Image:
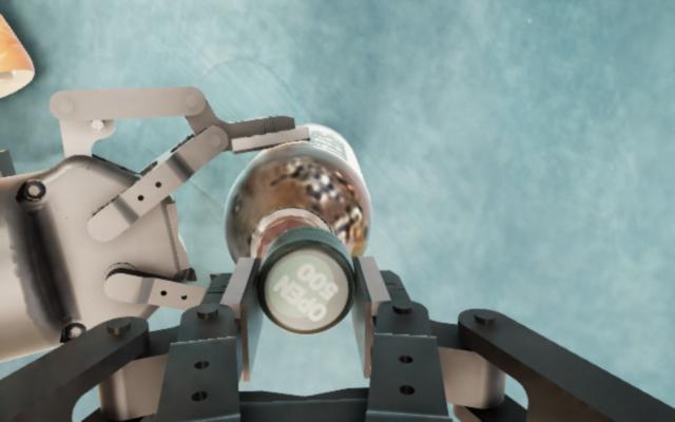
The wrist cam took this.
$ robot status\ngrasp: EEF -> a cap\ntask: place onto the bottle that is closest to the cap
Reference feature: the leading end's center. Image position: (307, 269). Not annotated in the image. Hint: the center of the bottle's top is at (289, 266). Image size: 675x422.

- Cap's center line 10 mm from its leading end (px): (307, 280)
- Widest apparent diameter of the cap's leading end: 90 px
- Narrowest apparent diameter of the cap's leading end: 86 px
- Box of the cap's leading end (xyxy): [262, 225, 352, 311]
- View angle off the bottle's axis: 21°
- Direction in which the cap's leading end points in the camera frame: [-0.05, -0.21, 0.98]
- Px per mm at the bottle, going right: 3.0
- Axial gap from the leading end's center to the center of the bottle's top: 3.3 mm
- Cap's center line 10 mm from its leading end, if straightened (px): (306, 281)
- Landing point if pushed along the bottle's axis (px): (307, 266)
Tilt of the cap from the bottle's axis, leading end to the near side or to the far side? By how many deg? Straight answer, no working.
2° to the far side
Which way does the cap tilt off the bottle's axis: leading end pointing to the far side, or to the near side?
Far side
